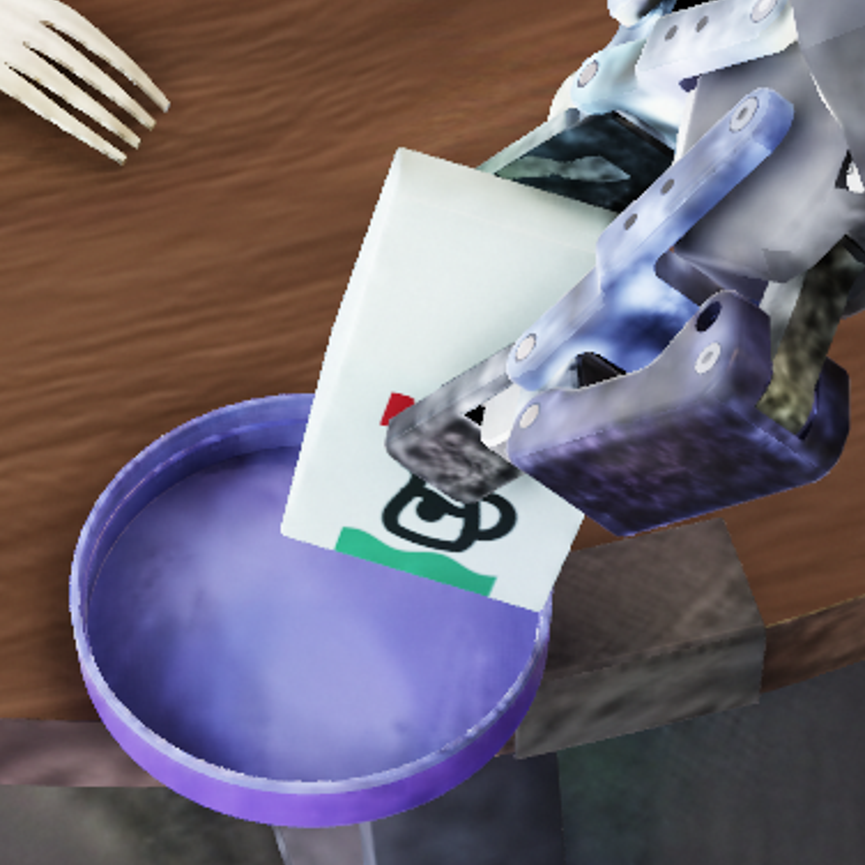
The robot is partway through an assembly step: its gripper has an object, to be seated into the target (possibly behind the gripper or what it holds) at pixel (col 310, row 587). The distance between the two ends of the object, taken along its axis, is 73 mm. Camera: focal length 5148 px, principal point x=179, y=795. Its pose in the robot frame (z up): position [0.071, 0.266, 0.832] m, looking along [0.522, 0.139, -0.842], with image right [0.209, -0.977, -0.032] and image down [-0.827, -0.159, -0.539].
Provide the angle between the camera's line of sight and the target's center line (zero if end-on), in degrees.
35
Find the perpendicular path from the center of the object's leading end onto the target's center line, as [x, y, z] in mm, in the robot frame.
[-3.9, 23.4, 0.0]
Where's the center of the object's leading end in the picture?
x=434, y=470
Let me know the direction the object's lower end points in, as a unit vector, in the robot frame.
[-0.05, 0.22, -0.98]
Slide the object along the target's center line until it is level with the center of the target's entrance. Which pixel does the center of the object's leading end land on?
x=432, y=590
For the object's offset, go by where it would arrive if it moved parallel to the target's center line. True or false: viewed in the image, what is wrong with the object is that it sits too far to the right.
True
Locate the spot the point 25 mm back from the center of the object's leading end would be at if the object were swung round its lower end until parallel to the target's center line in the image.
x=436, y=389
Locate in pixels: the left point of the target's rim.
x=75, y=588
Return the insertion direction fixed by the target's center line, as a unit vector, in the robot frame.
[0.00, 0.00, -1.00]
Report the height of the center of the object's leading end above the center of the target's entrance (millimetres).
39.0
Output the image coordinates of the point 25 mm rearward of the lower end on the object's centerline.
x=466, y=390
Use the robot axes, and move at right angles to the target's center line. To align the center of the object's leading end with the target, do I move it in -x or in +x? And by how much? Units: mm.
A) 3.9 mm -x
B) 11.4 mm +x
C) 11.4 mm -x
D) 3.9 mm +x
A
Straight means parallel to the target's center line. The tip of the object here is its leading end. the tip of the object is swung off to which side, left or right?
left
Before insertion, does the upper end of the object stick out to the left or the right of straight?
right
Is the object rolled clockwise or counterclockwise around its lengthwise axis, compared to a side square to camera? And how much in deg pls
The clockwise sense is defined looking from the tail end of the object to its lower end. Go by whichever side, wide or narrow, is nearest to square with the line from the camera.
6° counterclockwise
